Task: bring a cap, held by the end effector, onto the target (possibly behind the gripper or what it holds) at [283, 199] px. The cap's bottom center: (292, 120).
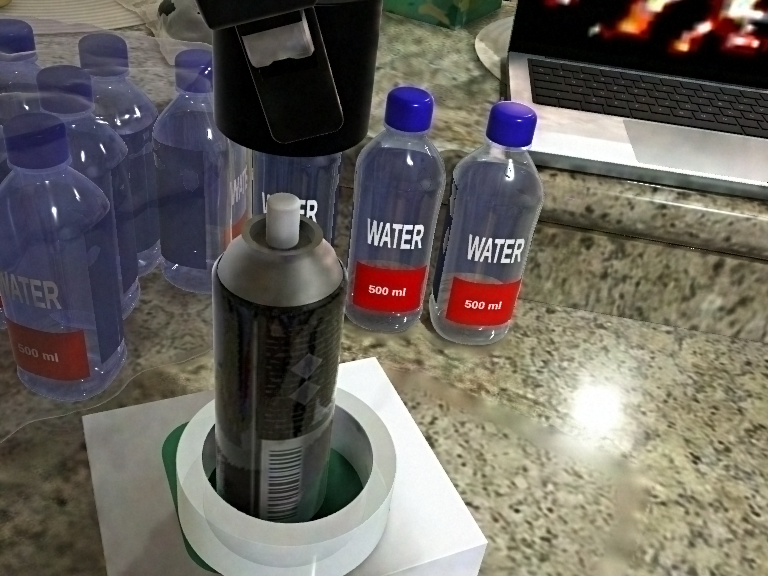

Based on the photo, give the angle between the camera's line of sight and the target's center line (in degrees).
60.2°

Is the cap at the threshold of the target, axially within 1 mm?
No

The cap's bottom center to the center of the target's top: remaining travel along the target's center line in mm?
30.0 mm

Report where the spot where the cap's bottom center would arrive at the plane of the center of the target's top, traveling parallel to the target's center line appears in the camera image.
(288, 198)

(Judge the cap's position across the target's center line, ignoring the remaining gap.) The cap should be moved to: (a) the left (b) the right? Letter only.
a

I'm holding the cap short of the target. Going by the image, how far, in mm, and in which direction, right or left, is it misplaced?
1.7 mm, right

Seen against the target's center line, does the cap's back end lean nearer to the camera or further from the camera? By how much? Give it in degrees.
Nearer, 1.9°

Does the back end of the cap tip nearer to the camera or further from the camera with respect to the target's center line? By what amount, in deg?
Nearer, 1.9°
